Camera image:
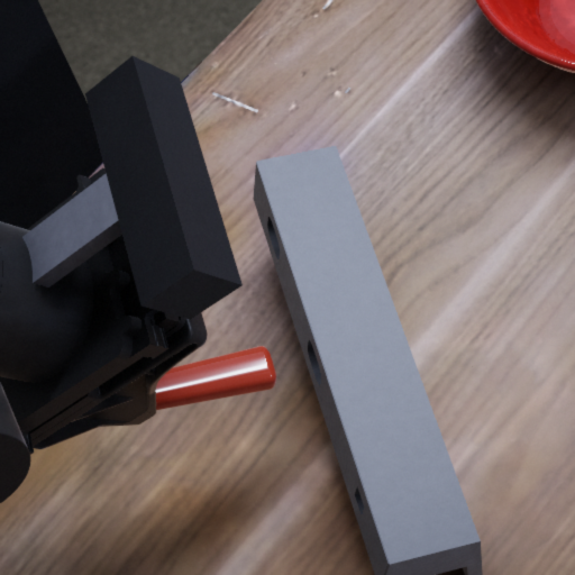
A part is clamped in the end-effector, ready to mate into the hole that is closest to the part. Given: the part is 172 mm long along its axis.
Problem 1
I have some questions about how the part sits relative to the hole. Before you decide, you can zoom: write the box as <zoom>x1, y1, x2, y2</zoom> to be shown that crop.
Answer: <zoom>140, 180, 390, 430</zoom>
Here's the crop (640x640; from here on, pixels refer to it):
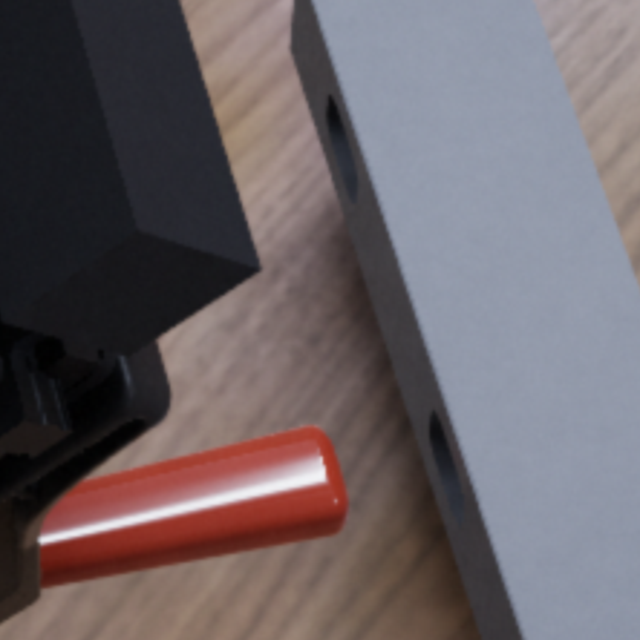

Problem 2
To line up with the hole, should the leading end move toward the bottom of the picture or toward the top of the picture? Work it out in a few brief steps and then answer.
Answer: Leading end at (340, 476), hole at (446, 468)
Gap along the axis ≈ 21.8 mm
Pushed straight in, it lands at (455, 450)
Its miss has a component of 15.4 px toward the top of the picture
Scale that way ≈ 5.41 px/mm
Offset = 15.4 / 5.41 = 2.8 mm
Answer: down

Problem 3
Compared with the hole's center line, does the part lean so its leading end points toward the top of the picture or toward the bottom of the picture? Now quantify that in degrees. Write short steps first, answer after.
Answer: Leading end at (340, 476)
50 mm back along its center line: (72, 534)
If it were straight, that would be at (72, 535)
The difference has a component of 0.7 px toward the top of the picture
At about 5.57 px/mm, that's 0.7 / 5.57 = 0.1 mm
Its tail end leans asin(0.1 / 50) = 0° that way
Answer: 0°

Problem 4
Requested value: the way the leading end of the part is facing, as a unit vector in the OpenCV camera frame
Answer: [0.96, -0.20, 0.20]

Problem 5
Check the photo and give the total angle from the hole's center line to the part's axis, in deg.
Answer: 0°
